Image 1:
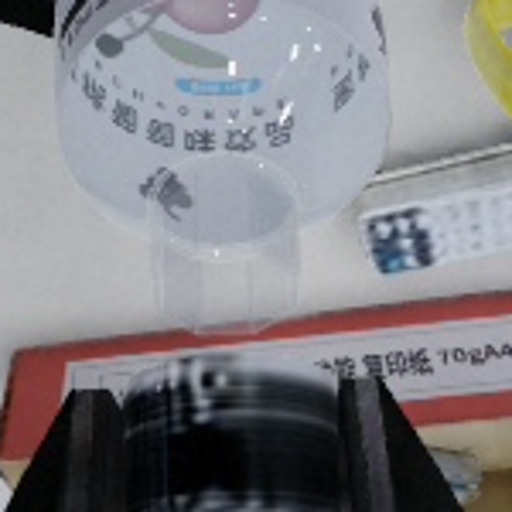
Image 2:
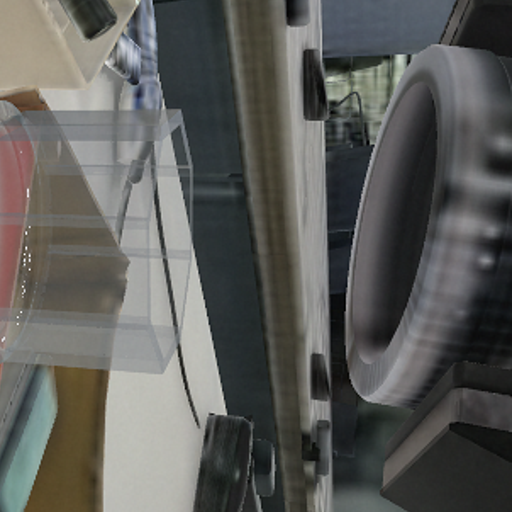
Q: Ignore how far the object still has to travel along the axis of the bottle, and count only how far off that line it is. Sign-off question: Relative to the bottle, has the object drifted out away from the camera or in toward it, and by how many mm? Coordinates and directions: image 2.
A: In toward the camera, 3 mm
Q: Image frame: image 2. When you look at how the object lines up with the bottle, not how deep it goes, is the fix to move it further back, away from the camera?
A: Yes
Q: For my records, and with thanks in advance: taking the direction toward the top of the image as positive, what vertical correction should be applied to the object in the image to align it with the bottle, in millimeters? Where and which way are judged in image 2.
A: -2 mm
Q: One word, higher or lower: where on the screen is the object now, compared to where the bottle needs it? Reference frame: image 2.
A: higher
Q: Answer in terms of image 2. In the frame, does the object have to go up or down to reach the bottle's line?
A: It has to go down in the frame.
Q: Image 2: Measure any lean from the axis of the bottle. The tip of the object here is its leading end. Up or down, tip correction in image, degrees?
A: Down 7°
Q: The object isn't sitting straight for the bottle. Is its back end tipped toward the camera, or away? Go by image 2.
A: Away
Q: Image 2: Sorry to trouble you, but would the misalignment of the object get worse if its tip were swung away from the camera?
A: No
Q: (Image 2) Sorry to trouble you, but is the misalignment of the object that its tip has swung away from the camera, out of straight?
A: No
